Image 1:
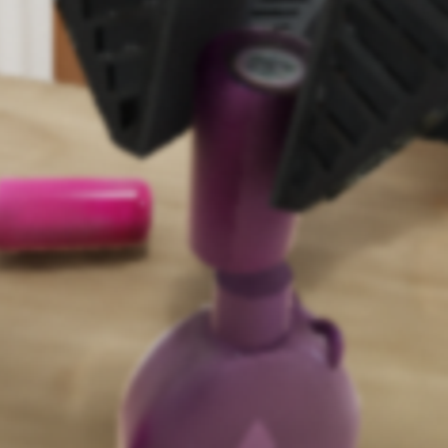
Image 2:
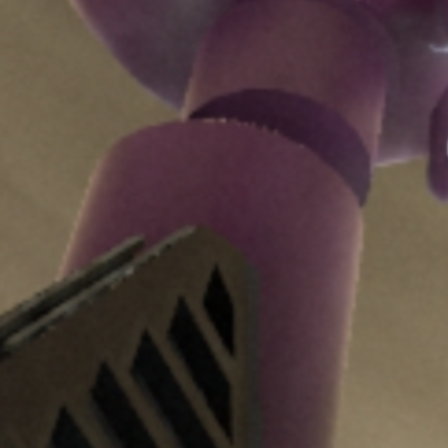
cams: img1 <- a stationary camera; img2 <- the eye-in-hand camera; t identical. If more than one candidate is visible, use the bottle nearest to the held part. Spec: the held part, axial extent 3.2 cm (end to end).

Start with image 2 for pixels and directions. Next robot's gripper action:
Swing the held part's rear end 9 deg nearer to the camera, pivoting on its leading end. Move the held part 2.0 mm to the right and 1.6 mm further from the camera. Then push it straight on.
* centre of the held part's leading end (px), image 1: (239, 238)
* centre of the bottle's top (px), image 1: (254, 273)
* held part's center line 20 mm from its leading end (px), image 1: (255, 129)
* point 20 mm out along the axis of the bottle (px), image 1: (263, 156)
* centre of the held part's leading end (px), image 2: (227, 205)
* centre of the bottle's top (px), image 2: (271, 167)
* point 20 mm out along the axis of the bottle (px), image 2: (221, 423)
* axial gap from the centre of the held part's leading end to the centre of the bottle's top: 5.6 mm
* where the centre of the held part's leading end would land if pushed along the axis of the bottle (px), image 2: (241, 139)
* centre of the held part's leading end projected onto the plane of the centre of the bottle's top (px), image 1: (237, 270)
